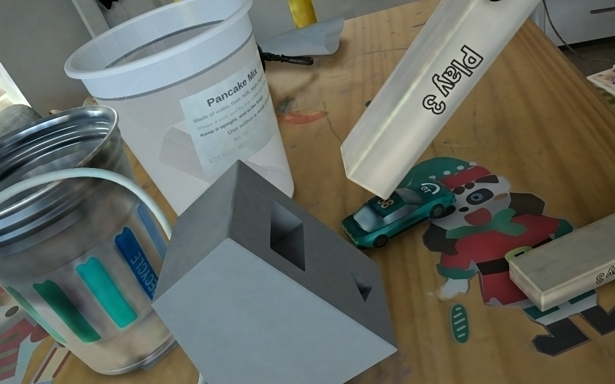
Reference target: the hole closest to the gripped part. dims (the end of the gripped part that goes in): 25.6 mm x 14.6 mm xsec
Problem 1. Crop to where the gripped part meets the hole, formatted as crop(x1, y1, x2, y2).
crop(235, 0, 615, 380)
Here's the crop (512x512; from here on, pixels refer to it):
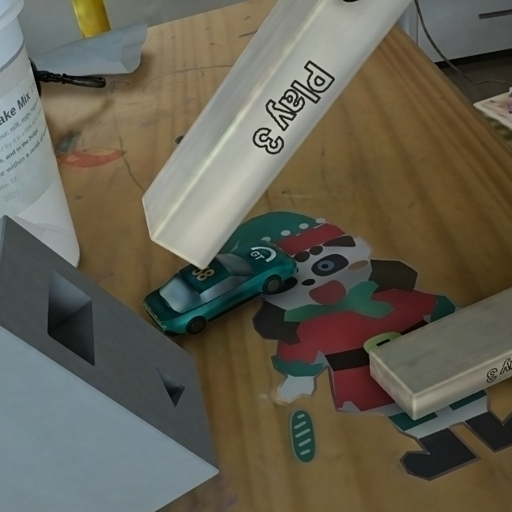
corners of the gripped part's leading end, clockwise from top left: (140, 198), (188, 227), (204, 272), (148, 240)
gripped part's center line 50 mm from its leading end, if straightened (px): (352, 83)
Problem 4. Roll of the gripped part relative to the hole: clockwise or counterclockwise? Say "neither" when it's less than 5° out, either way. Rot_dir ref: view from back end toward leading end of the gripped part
clockwise
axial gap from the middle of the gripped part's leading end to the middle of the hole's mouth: 34 mm
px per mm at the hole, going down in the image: 3.9
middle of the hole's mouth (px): (71, 315)
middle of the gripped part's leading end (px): (170, 233)
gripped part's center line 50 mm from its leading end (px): (308, 43)
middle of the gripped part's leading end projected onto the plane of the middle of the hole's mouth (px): (71, 314)
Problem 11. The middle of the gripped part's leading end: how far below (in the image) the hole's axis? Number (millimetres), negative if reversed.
0
